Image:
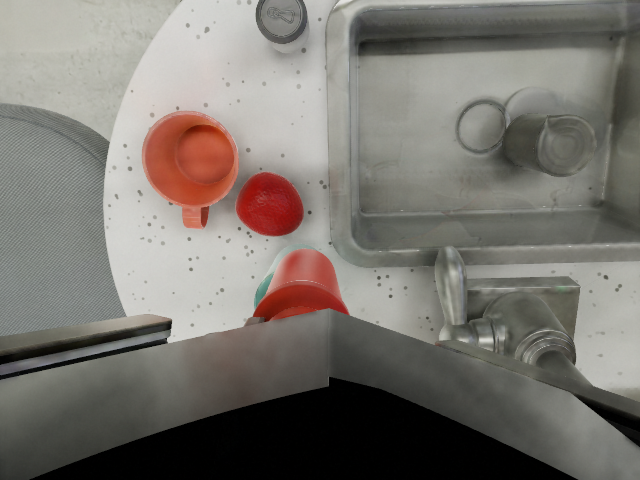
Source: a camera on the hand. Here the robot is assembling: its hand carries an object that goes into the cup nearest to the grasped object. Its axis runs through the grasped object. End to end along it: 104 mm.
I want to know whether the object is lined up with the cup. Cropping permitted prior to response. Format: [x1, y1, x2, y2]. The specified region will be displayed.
[180, 130, 430, 380]
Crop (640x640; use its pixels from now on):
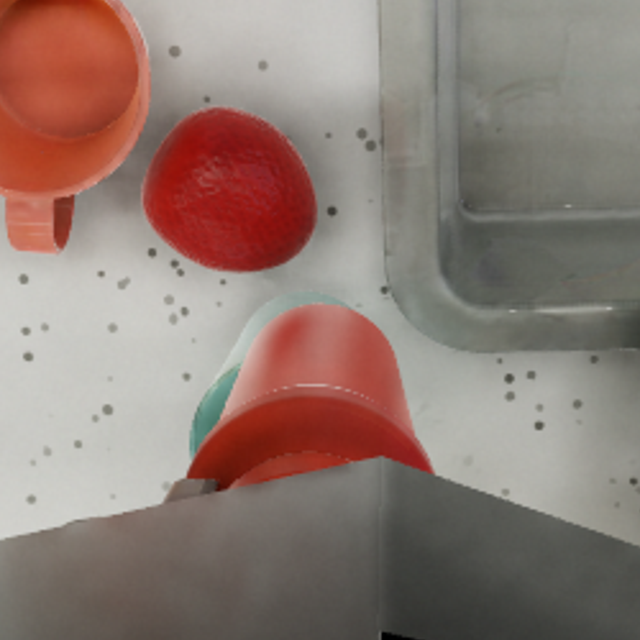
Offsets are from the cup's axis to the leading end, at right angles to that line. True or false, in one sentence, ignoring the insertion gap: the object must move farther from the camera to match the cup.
True, it must move farther from the camera.
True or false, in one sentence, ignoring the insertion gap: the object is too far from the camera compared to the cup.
False, it is not too far from the camera.
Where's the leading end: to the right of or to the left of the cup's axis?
Right
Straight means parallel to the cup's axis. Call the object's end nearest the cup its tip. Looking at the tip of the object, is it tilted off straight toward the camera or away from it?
Away
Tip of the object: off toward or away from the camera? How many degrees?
Away, 4°
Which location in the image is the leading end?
(321, 377)
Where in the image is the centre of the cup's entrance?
(292, 449)
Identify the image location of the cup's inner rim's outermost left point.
(194, 437)
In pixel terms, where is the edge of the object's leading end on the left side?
(244, 367)
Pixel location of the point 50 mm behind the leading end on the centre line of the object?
(314, 464)
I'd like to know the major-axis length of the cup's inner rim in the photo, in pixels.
196 px
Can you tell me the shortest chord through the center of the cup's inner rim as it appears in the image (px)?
180 px
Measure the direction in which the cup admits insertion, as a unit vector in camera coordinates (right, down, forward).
[0.01, -0.28, 0.96]
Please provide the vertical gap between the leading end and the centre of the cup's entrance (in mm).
31 mm
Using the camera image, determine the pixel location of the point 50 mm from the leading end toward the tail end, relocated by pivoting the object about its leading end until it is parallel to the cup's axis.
(310, 486)
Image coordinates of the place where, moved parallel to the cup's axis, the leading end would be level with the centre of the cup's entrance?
(326, 328)
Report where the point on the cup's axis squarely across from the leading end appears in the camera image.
(283, 511)
